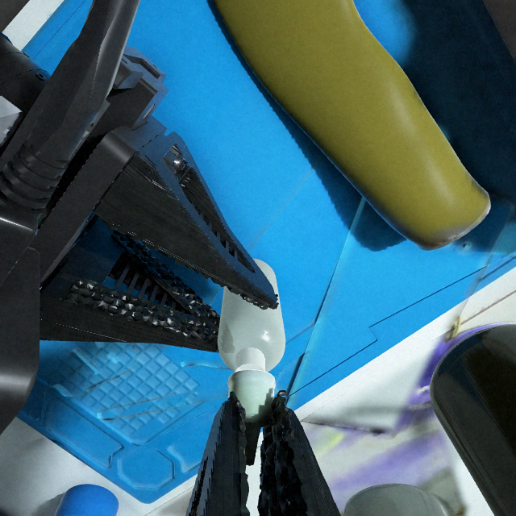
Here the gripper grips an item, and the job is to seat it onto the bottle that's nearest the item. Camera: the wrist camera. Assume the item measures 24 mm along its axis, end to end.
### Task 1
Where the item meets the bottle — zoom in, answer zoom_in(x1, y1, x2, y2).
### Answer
zoom_in(150, 280, 360, 490)
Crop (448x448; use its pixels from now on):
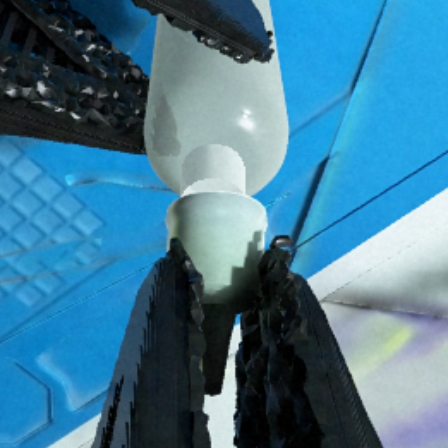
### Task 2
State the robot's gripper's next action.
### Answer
Swing the item's tail end 25° toward the viewer, pivoting on its leading end. Shift the item 0.5 mm to the left and 7.0 mm away from the viewer. Then slide it straight on.
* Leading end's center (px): (216, 214)
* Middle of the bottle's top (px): (212, 205)
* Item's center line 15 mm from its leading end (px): (214, 320)
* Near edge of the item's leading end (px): (215, 190)
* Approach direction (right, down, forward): [-0.02, -0.38, 0.92]
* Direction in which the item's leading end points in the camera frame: [0.01, -0.73, 0.68]
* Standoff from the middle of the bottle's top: 10.6 mm
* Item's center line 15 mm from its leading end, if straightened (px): (217, 292)
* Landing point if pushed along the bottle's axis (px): (216, 169)
